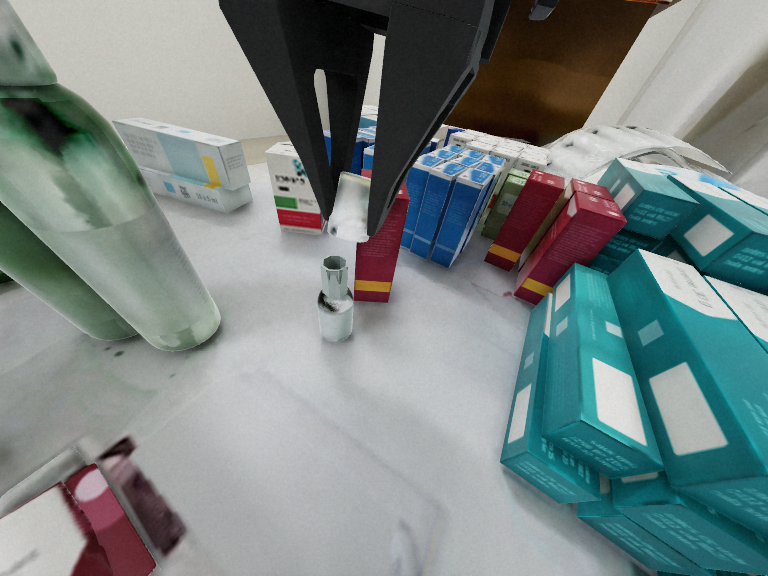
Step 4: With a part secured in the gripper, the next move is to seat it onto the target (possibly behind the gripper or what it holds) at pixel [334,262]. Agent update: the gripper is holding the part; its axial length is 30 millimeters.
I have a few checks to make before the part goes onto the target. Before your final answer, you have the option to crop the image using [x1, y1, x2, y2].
[270, 170, 450, 350]
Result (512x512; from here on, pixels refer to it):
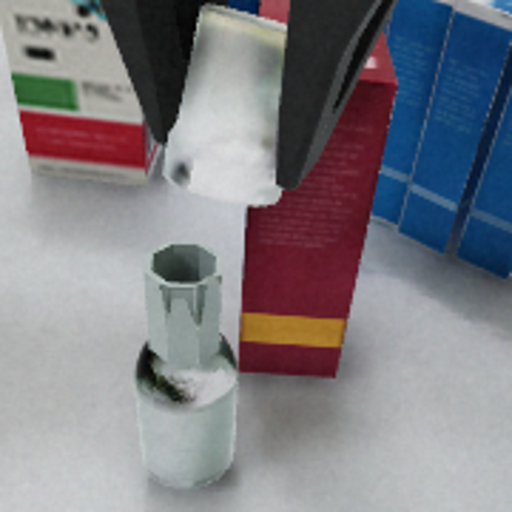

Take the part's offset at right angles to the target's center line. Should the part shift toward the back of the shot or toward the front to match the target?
Toward the back

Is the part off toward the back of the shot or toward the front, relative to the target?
Toward the front

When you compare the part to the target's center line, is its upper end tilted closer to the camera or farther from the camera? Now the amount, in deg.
farther, 14 deg

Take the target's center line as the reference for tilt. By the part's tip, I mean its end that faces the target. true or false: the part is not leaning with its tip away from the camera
true
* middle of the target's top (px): x=184, y=263
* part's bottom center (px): x=222, y=186
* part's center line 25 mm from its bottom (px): x=250, y=48
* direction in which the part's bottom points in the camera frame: [-0.27, 0.85, 0.46]
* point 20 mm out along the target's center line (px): x=182, y=182
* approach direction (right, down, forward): [-0.13, 0.71, 0.69]
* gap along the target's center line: 22.3 mm
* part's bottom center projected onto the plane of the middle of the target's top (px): x=220, y=277
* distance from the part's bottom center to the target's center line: 8.8 mm
